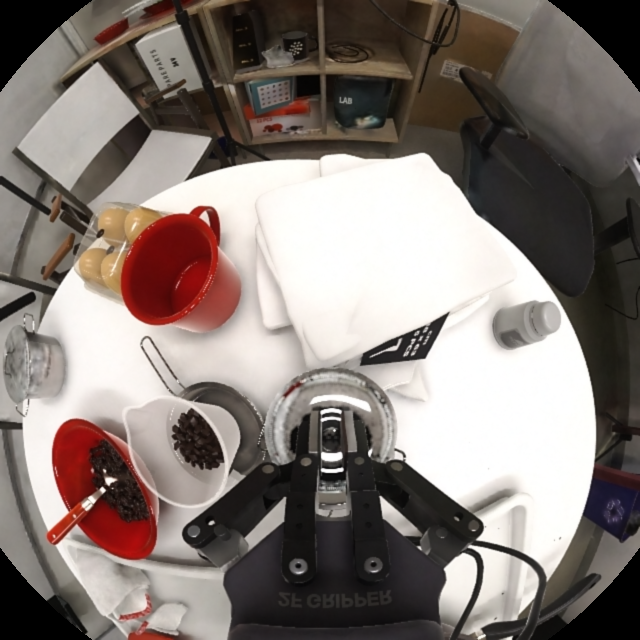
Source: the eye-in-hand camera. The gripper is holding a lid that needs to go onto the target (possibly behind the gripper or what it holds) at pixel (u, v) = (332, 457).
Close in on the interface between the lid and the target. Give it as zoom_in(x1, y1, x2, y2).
zoom_in(210, 260, 530, 580)
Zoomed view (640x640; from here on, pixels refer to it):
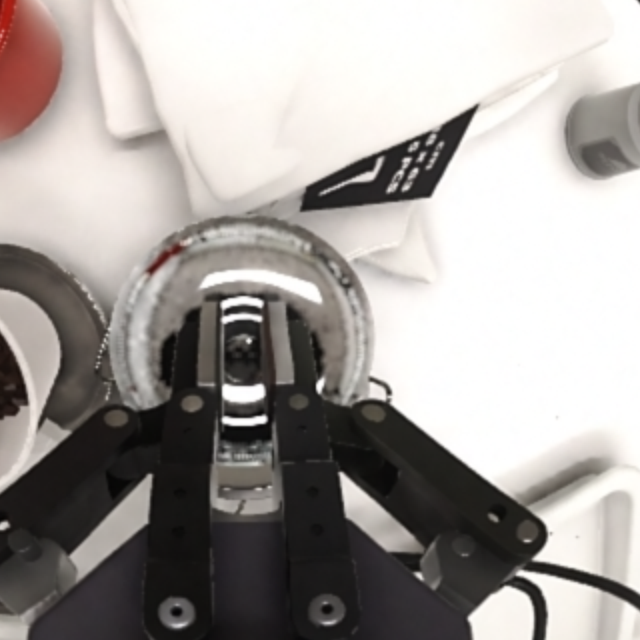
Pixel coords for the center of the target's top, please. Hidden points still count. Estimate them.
[244, 394]
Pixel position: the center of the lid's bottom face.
[242, 346]
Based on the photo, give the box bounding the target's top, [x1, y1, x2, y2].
[118, 273, 369, 500]
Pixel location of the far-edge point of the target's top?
[253, 501]
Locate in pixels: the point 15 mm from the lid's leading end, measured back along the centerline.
[243, 357]
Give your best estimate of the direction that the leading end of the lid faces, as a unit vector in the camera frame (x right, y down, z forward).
[0.02, 0.18, 0.98]
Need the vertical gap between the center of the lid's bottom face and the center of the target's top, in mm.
15.0 mm
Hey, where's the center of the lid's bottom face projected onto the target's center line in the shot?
[245, 407]
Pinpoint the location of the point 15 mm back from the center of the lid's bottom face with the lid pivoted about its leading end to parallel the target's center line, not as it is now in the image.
[243, 357]
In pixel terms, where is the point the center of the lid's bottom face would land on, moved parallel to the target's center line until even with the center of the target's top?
[241, 337]
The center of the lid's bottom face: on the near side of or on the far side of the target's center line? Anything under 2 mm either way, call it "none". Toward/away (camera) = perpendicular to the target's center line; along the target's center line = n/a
near side
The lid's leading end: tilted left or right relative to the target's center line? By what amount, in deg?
0°
